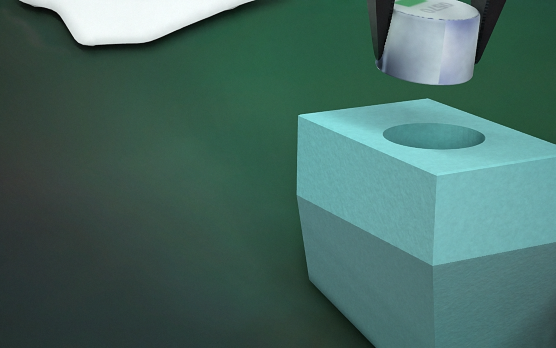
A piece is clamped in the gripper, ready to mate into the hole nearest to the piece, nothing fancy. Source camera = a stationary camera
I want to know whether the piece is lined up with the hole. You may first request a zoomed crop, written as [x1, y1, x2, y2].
[300, 0, 550, 250]
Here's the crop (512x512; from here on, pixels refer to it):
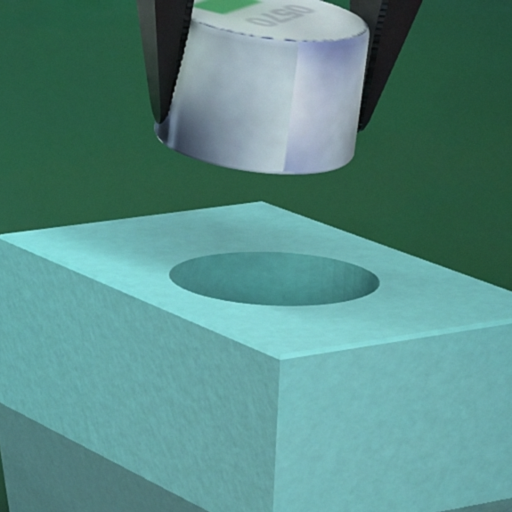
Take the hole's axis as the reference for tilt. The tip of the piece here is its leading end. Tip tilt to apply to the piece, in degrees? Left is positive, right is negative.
-5°
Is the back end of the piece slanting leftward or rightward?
It slants rightward.
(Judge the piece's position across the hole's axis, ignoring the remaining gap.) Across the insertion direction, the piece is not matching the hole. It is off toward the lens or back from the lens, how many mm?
Toward the lens, 8 mm.
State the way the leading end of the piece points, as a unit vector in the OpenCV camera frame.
[-0.10, 0.93, 0.36]
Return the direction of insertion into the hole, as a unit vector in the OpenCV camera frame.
[-0.01, 0.96, 0.28]
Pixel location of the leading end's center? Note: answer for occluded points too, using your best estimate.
(253, 143)
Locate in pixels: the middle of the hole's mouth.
(274, 277)
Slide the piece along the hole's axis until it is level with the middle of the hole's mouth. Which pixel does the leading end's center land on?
(247, 290)
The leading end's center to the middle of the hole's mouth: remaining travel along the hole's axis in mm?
24 mm
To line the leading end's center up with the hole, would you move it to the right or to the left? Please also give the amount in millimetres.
Right, 4 mm
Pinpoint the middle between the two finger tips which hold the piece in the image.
(257, 126)
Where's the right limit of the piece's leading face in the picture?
(354, 156)
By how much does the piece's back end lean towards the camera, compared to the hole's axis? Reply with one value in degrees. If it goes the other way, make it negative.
4
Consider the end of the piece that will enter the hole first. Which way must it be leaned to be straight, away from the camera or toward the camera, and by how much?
Toward the camera, 4°
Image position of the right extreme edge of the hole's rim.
(380, 282)
